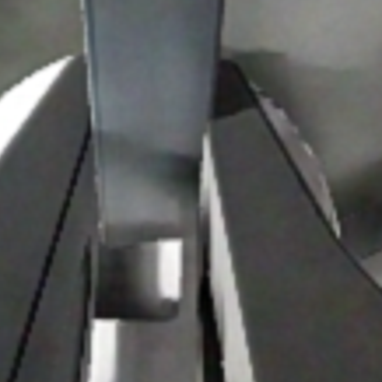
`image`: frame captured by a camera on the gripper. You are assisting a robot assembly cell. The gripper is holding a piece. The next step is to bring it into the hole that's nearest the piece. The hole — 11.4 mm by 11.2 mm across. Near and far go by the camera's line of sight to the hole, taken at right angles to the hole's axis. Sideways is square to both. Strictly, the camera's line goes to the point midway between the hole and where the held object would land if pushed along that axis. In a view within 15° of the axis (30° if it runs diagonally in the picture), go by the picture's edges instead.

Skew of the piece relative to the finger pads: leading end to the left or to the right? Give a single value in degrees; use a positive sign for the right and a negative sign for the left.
0
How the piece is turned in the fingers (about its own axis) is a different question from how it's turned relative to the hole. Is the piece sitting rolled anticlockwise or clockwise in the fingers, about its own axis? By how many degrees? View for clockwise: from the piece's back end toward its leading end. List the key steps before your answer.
Across its leading end, its midline runs from [98, 196] to [195, 183]
Square in the fingers, that would run from [97, 187] to [195, 192]
So it's rolled about 9° anticlockwise
Answer: 9° anticlockwise
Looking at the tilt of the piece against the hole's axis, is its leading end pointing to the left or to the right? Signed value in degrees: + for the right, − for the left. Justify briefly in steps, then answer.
Leading end at [146, 189]
30 mm back along its center line: [147, 60]
If it were straight, that would be at [107, 64]
The difference has a component of 38.5 px to the right
At about 12.35 px/mm, that's 38.5 / 12.35 = 3.1 mm
Its back end leans asin(3.1 / 30) = 6° that way, so its leading end points to the left
Answer: -6
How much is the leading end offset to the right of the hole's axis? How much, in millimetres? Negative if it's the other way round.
4.2
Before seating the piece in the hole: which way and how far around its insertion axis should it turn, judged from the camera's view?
clockwise 9°
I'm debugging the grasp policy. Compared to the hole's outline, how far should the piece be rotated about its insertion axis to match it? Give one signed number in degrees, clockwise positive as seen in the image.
9°
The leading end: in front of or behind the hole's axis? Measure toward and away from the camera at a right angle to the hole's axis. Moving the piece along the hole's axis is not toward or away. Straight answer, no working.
behind
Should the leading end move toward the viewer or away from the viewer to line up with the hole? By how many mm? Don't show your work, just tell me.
3.3 mm toward
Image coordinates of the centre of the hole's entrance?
[124, 255]
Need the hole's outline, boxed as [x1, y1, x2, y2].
[65, 194, 181, 321]
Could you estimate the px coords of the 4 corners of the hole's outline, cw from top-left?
[74, 194], [181, 194], [179, 321], [65, 320]
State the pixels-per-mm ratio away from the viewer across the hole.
10.8
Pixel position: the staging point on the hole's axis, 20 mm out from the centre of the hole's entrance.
[97, 186]
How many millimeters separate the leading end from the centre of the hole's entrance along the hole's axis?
4.4 mm
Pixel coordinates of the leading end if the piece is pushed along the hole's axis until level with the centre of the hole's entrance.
[151, 204]
